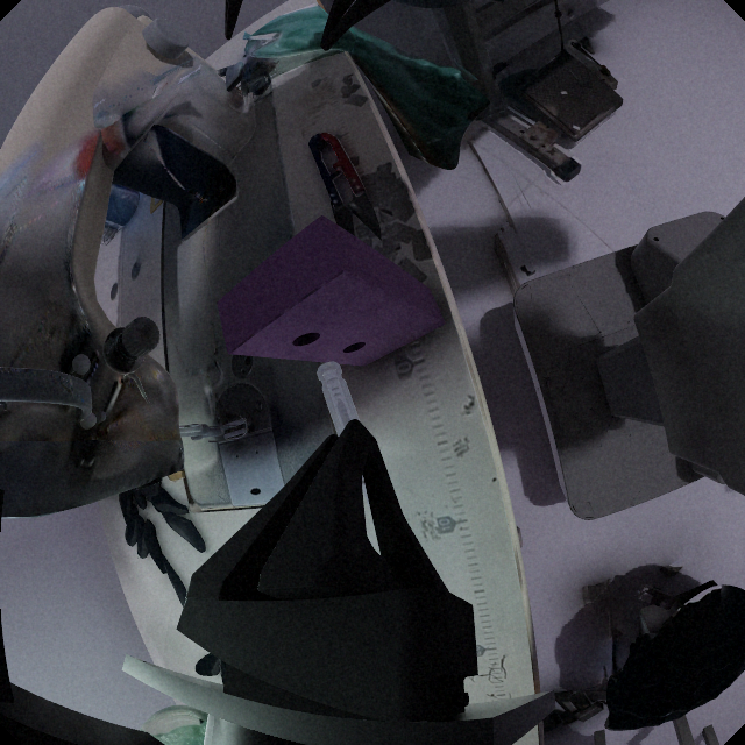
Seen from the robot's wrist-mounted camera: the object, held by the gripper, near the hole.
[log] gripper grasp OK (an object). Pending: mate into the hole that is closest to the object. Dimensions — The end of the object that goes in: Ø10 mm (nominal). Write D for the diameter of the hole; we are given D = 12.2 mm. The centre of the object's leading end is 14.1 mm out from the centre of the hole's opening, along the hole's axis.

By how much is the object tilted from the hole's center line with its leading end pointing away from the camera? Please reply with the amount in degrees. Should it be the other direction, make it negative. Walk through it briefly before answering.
If it were straight, the object would be seen about 74° from end-on
It's seen about 74° from end-on
Its back end leans 74 - 74 = 0°
Answer: 0

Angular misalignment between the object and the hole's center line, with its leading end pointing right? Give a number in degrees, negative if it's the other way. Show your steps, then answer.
Leading end at [326, 365]
20 mm back along its center line: [342, 411]
If it were straight, that would be at [343, 411]
The difference has a component of 0.2 px left
At about 2.54 px/mm, that's 0.2 / 2.54 = 0.1 mm
Its back end leans asin(0.1 / 20) = 0° that way
Answer: 0
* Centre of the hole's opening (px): [306, 339]
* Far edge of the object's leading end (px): [327, 368]
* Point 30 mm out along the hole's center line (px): [328, 406]
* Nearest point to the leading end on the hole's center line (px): [316, 369]
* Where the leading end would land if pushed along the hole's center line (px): [316, 334]
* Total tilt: 0°
